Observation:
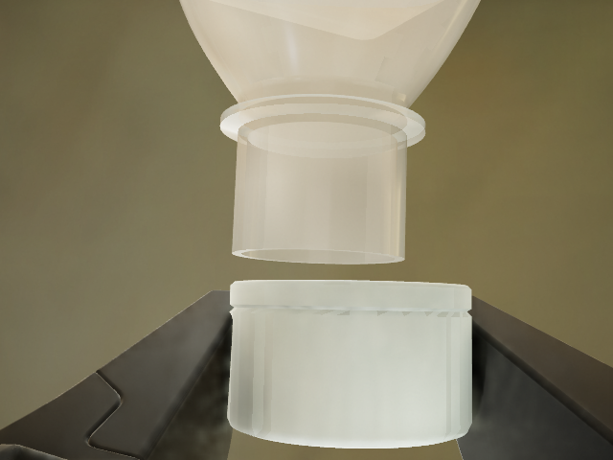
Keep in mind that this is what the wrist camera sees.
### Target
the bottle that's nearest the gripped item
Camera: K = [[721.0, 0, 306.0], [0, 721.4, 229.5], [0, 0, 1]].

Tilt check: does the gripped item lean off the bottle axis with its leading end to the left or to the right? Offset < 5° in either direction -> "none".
none

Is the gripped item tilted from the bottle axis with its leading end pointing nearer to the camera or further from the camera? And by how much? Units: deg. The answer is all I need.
nearer, 1°

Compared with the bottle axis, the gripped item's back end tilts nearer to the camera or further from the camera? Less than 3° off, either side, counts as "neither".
neither

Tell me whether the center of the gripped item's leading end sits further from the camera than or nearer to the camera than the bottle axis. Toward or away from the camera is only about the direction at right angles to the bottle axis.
nearer

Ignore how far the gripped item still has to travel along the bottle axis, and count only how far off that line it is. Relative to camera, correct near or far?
Far
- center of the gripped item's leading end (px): (349, 284)
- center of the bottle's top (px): (318, 257)
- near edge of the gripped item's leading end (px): (353, 280)
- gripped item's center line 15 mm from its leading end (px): (348, 396)
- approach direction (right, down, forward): [0.04, -0.99, 0.12]
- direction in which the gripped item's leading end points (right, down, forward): [0.02, -0.99, 0.10]
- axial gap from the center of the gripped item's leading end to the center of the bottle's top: 4 mm
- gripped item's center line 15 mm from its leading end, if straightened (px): (346, 396)
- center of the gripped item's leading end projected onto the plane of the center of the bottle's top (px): (350, 255)
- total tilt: 2°
